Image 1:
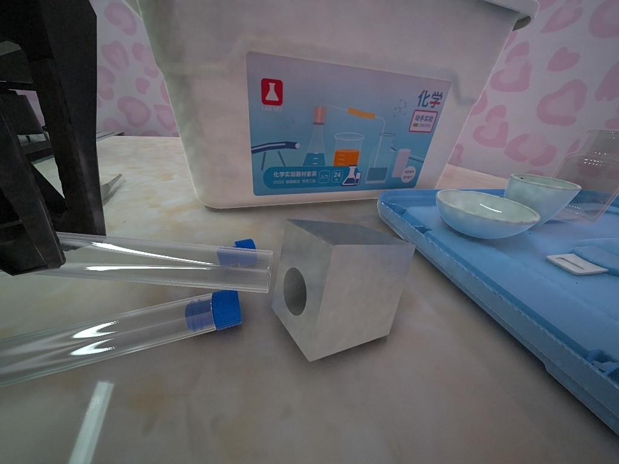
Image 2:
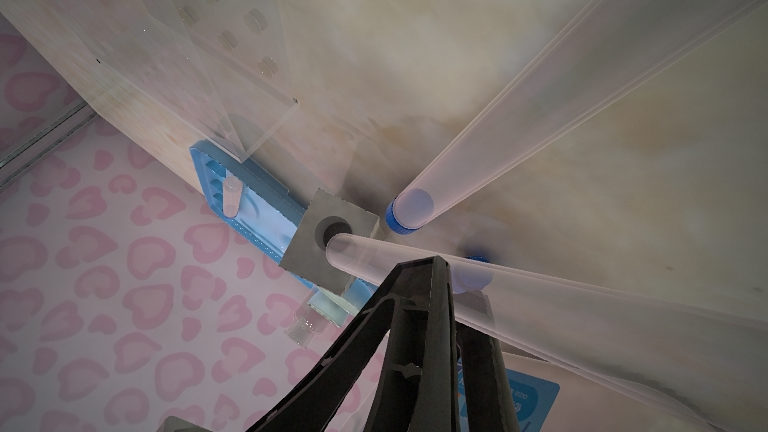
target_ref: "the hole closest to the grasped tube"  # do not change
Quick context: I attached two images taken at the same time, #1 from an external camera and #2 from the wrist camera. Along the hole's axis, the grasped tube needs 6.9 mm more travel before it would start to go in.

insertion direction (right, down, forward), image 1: [0.83, 0.04, 0.55]
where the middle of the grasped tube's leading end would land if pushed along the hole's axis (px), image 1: (286, 270)
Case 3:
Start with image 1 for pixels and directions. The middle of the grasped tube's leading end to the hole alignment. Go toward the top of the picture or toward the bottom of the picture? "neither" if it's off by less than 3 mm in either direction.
down
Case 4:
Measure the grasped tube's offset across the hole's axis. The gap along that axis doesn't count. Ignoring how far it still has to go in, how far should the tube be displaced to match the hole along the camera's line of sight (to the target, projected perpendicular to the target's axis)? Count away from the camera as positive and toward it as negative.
-4.4 mm
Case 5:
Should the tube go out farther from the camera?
No
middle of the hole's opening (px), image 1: (293, 291)
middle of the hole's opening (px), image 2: (333, 234)
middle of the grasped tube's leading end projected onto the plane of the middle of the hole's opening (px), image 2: (344, 251)
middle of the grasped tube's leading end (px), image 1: (270, 271)
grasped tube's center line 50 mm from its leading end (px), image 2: (403, 270)
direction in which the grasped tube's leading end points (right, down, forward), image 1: [0.99, 0.10, 0.09]
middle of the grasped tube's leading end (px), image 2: (342, 250)
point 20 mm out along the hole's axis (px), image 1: (237, 298)
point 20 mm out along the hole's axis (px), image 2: (327, 230)
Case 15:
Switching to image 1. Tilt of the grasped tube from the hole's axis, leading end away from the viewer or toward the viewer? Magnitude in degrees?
toward, 27 degrees
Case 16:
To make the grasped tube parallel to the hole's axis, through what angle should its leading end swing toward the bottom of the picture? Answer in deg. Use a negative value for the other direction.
-10
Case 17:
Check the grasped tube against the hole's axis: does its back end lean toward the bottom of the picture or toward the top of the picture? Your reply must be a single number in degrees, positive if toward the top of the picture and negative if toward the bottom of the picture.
10
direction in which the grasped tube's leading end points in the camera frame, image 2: [-0.47, -0.03, 0.88]
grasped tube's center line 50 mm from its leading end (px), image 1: (124, 259)
